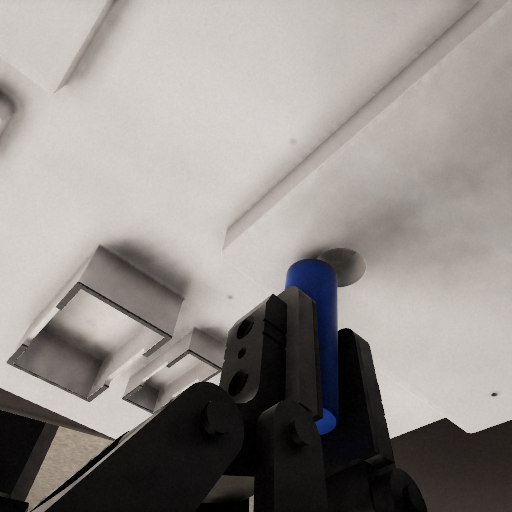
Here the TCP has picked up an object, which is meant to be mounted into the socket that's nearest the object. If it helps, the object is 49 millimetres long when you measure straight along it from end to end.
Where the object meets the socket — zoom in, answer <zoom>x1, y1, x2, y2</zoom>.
<zoom>210, 190, 420, 400</zoom>
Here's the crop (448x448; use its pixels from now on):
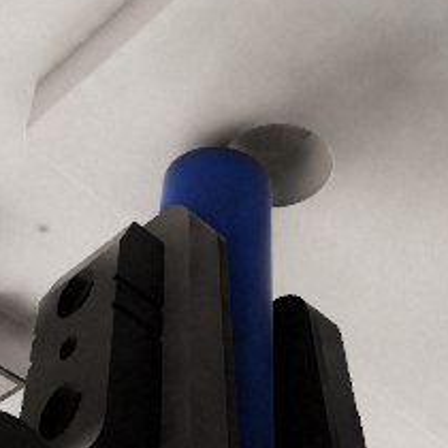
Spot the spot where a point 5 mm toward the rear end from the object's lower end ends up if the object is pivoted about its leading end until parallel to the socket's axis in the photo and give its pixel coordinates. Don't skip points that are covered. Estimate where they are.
(217, 208)
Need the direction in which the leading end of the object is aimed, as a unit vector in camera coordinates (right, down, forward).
[0.14, -0.65, 0.75]
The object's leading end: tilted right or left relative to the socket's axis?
right
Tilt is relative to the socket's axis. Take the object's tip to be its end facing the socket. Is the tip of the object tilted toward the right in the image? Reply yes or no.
yes
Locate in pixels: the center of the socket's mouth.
(276, 167)
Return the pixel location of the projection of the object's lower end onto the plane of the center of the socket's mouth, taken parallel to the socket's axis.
(216, 166)
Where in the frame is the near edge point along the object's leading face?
(212, 144)
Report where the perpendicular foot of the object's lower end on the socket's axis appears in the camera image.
(278, 185)
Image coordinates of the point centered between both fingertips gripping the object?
(204, 338)
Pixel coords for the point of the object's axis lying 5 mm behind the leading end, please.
(215, 208)
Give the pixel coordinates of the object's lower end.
(216, 185)
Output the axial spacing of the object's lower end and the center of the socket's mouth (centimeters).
0.4 cm
